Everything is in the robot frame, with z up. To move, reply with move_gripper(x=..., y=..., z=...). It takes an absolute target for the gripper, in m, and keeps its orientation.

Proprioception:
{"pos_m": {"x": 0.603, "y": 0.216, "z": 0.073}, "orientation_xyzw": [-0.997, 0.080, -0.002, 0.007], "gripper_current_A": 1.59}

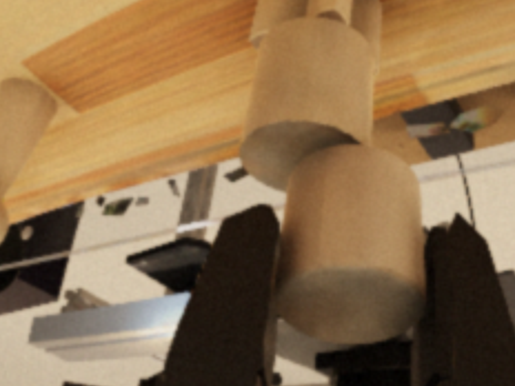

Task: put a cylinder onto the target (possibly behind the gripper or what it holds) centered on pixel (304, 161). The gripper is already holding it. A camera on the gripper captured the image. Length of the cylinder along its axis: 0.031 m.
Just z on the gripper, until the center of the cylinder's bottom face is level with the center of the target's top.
move_gripper(x=0.603, y=0.216, z=0.069)
